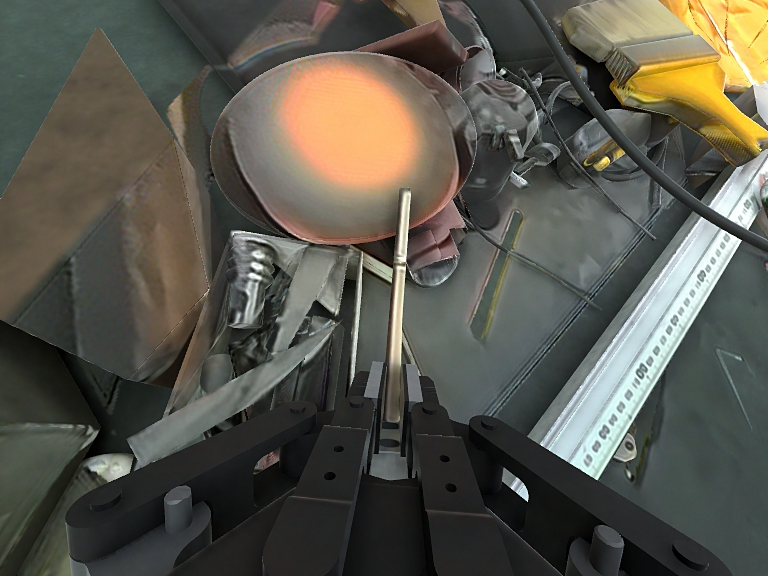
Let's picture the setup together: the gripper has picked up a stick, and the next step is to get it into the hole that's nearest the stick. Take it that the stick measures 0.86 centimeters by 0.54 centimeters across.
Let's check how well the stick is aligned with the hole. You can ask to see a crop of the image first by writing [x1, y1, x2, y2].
[330, 350, 430, 450]
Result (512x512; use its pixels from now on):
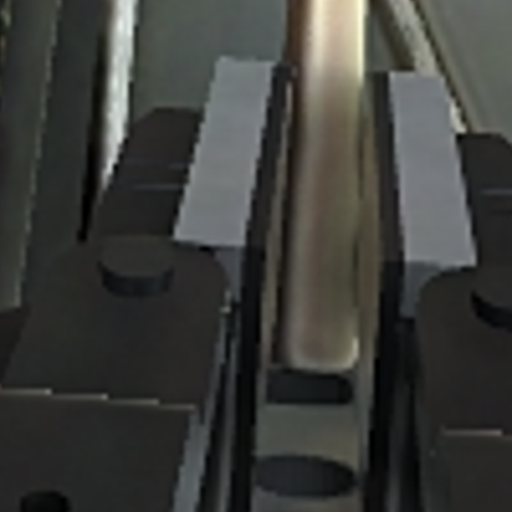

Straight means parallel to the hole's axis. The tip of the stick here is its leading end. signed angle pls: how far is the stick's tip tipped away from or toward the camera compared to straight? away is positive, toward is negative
-4.4°
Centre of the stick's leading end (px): [307, 365]
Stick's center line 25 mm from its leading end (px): [325, 80]
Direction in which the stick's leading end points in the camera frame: [-0.07, 0.98, -0.17]
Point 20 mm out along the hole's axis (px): [302, 163]
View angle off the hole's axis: 72.8°
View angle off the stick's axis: 77.9°
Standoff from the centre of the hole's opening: 0.0027 m
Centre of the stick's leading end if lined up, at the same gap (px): [289, 357]
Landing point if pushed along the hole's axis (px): [305, 396]
